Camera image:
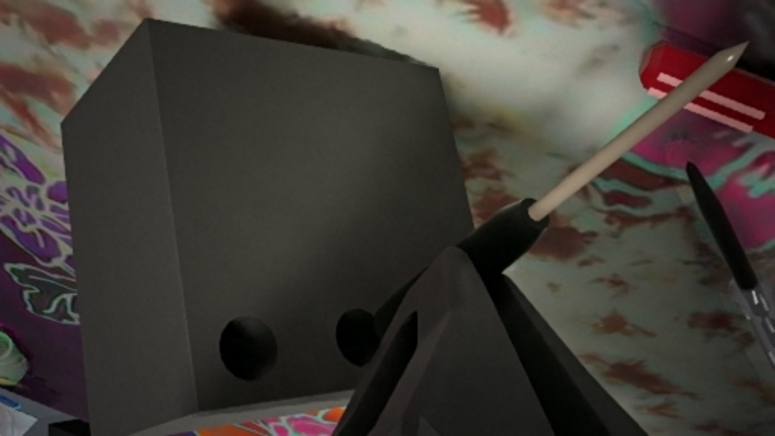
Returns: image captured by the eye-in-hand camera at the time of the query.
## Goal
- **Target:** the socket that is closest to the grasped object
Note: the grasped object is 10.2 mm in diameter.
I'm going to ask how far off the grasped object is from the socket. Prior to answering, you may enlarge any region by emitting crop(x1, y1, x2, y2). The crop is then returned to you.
crop(270, 260, 430, 420)
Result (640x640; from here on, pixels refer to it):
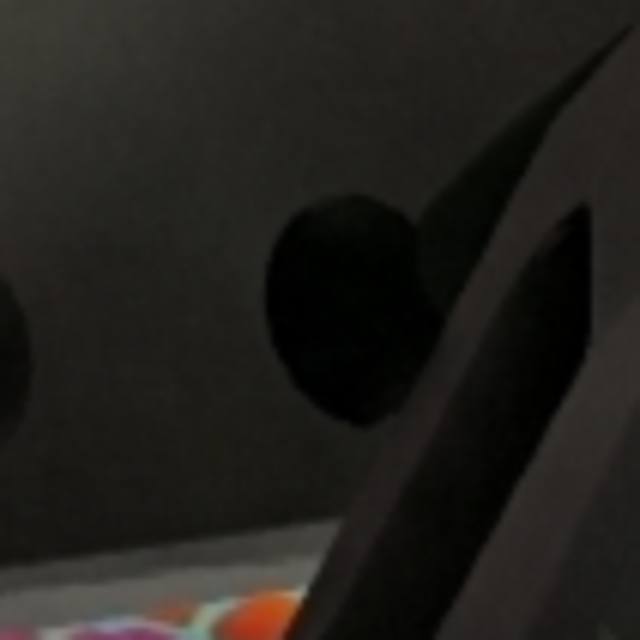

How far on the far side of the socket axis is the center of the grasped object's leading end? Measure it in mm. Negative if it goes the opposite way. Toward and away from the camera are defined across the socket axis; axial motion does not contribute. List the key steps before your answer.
Leading end at [477, 283], socket at [362, 310]
Gap along the axis ≈ 12.0 mm
Pushed straight in, it lands at [343, 331]
Its miss has a component of 25.4 px towards the camera
Scale that way ≈ 14.6 px/mm
Offset = 25.4 / 14.6 = 1.7 mm
So: -1.7

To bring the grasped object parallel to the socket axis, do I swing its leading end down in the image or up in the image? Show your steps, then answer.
Leading end at [477, 283]
10 mm back along its center line: [575, 203]
If it were straight, that would be at [599, 239]
The difference has a component of 41.9 px up in the image
At about 20.55 px/mm, that's 41.9 / 20.55 = 2.0 mm
Its back end leans asin(2.0 / 10) = 12° that way, so its leading end points down in the image
So: Up

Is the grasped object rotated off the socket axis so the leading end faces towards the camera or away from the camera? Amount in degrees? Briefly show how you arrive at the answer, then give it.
If it were straight, the grasped object would be seen about 40° from end-on
It's seen about 38° from end-on
Its back end leans 40 - 38 = 2° towards the camera, so its leading end points away from the camera
So: Away, 2 degrees

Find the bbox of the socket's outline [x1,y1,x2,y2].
[265, 194, 456, 428]

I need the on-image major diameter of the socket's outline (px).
243 px

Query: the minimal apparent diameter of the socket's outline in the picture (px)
187 px

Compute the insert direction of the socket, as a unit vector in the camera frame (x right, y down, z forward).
[-0.60, 0.31, 0.73]

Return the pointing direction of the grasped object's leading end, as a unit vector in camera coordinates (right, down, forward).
[-0.48, 0.49, 0.73]
